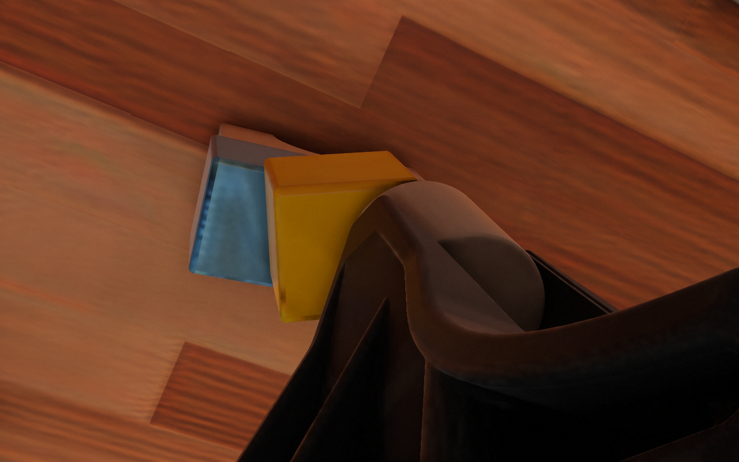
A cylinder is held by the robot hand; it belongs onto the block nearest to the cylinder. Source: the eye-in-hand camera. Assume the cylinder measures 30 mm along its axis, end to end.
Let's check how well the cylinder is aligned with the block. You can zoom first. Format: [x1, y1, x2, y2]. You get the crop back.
[220, 50, 620, 450]
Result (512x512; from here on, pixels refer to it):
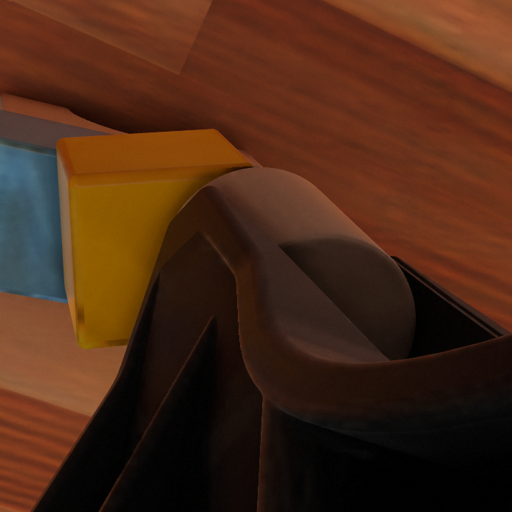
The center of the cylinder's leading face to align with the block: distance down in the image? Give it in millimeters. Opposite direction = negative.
1.6
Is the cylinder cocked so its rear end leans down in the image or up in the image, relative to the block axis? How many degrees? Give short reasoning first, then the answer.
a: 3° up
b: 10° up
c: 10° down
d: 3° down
Leading end at [251, 254]
10 mm back along its center line: [269, 278]
If it were straight, that would be at [268, 275]
The difference has a component of 3.4 px down in the image
At about 6.34 px/mm, that's 3.4 / 6.34 = 0.5 mm
Its rear end leans asin(0.5 / 10) = 3° that way, so its leading end points up in the image
Answer: d
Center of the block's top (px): [166, 260]
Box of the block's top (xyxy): [67, 164, 258, 353]
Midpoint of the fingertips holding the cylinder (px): [280, 236]
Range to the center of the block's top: 16.6 cm
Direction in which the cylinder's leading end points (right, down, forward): [-0.22, -0.35, 0.91]
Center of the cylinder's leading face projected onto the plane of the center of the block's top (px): [245, 245]
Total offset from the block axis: 12.9 mm
